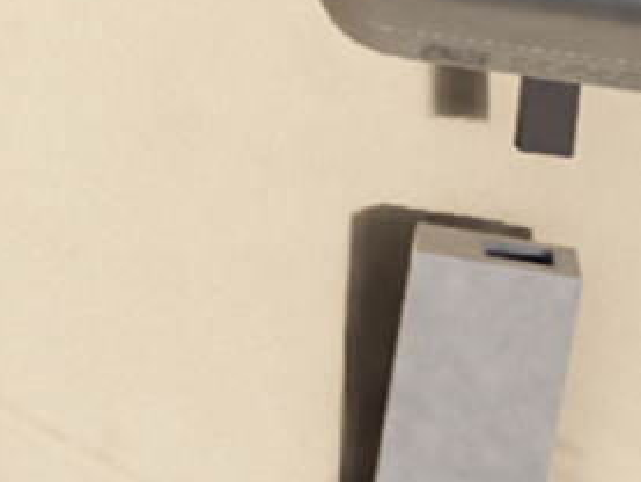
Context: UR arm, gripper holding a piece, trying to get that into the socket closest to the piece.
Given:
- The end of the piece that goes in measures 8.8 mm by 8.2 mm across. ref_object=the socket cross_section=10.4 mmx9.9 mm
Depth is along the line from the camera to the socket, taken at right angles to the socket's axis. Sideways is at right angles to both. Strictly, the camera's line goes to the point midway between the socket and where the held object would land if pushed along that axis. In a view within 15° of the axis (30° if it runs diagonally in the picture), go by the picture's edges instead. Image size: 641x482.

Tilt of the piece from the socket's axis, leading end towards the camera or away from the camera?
Towards
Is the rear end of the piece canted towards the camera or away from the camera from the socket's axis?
Away
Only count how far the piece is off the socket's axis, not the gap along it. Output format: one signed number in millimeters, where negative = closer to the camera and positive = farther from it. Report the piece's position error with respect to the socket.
-6
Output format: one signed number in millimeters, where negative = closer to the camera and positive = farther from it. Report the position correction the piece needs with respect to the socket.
6
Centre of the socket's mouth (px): [519, 253]
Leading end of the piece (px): [542, 152]
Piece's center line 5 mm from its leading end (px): [546, 120]
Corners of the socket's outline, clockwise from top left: [484, 239], [551, 250], [554, 267], [485, 255]
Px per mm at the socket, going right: 7.0
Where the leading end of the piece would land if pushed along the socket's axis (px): [523, 262]
